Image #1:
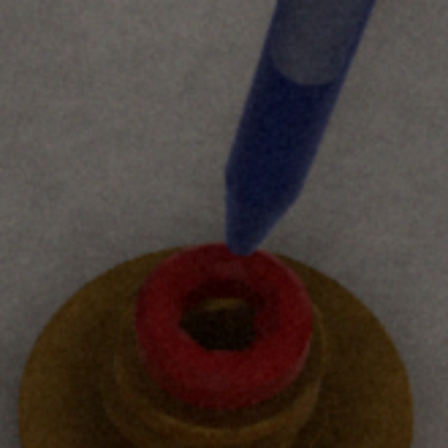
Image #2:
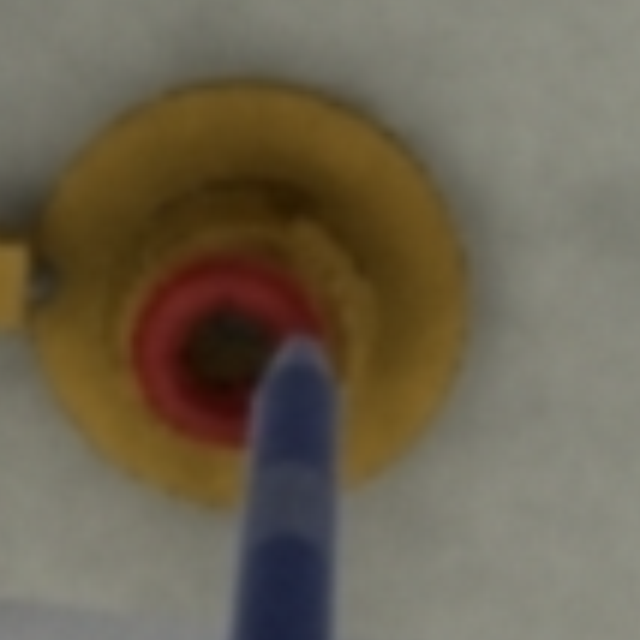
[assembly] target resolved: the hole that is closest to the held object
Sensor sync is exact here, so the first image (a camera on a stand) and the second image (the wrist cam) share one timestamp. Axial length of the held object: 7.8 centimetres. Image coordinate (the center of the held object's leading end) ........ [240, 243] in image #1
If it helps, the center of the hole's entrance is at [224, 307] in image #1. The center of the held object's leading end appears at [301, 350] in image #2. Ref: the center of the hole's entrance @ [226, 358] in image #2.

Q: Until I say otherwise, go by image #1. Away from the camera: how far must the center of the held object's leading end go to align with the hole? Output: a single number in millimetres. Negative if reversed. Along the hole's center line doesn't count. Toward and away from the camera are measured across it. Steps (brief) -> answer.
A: Image #1: leading end at [240, 243], hole at [224, 307]
Image #2: leading end at [301, 350], hole at [226, 358]
Let g be the gap along the axis, d the offset away from image #1's camera, and s the offset to the right in image #1
s ≈ 1.2 mm
In image #1 it looks 6.6 mm out along the axis: 0.56 g + 0.83 d - 0.01 s = 6.6
In image #2 it looks -3.2 mm out along the axis: 0.3 g - 0.63 d + 0.72 s = -3.2
Solving: g = 1.3 mm, d = 7.1 mm
=> -7.1

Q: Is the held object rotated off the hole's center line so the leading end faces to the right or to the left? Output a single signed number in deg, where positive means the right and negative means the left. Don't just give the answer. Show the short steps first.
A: Leading end at [240, 243]
30 mm back along its center line: [312, 39]
If it were straight, that would be at [256, 30]
The difference has a component of 56.8 px to the right
At about 11.9 px/mm, that's 56.8 / 11.9 = 4.8 mm
Its back end leans asin(4.8 / 30) = 9° that way, so its leading end points to the left
=> -9
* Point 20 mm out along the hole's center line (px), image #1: [231, 180]
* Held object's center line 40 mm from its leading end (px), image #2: [286, 570]
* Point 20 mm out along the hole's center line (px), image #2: [200, 425]
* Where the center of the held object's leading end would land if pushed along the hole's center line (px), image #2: [303, 346]
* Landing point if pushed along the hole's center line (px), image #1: [240, 251]

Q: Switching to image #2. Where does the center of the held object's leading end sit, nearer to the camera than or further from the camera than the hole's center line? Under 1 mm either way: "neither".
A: Nearer

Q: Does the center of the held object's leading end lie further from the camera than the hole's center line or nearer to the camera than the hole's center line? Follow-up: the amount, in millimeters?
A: Nearer, 3.4 mm

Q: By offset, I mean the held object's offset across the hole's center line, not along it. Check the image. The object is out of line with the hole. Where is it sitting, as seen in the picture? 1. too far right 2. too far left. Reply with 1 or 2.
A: 1

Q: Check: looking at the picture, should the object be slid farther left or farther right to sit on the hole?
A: Farther left
